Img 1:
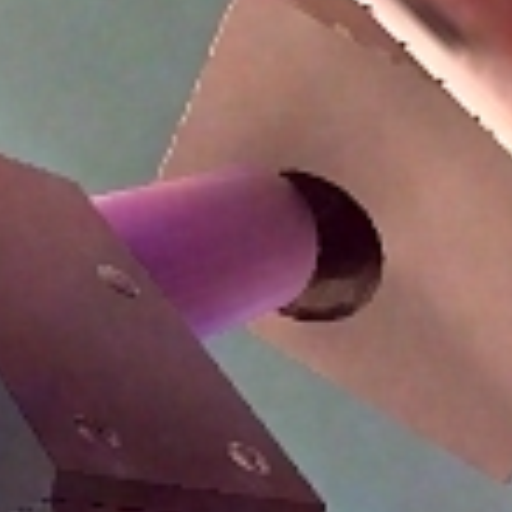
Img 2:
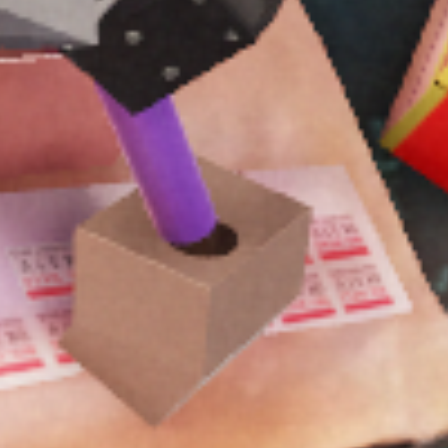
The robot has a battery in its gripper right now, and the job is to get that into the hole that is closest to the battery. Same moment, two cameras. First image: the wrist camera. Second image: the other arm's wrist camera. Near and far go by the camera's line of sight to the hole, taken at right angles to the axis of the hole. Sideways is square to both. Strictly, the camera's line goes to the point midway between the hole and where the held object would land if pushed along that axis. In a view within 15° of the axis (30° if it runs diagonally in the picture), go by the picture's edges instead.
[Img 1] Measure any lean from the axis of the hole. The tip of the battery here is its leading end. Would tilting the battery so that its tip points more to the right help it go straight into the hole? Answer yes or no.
no
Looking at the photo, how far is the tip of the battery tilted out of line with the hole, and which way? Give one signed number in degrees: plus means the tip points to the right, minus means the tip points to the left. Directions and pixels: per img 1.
15.8°
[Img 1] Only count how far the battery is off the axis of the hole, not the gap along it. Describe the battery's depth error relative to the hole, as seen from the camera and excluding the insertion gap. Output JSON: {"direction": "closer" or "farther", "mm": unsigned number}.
{"direction": "closer", "mm": 1.2}
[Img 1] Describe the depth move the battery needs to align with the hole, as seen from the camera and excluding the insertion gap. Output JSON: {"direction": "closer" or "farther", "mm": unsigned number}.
{"direction": "farther", "mm": 1.2}
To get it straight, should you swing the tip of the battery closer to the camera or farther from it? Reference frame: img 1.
closer
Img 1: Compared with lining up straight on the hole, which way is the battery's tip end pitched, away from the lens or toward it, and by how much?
Away from the lens, 13.8°
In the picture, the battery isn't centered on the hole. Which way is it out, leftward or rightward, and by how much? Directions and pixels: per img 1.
Leftward, 5.3 mm
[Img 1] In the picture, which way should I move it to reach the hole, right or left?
right
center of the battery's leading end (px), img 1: (254, 238)
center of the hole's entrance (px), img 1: (300, 248)
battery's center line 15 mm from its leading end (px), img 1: (191, 258)
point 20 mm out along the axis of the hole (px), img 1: (236, 336)
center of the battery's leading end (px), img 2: (187, 226)
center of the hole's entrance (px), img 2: (201, 236)
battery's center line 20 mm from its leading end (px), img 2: (166, 172)
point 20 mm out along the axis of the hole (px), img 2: (206, 180)
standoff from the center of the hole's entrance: 5.4 mm
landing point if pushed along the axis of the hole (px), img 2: (186, 241)
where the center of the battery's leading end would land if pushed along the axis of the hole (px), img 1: (271, 216)
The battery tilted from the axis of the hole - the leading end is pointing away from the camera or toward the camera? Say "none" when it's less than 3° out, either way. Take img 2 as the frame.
away
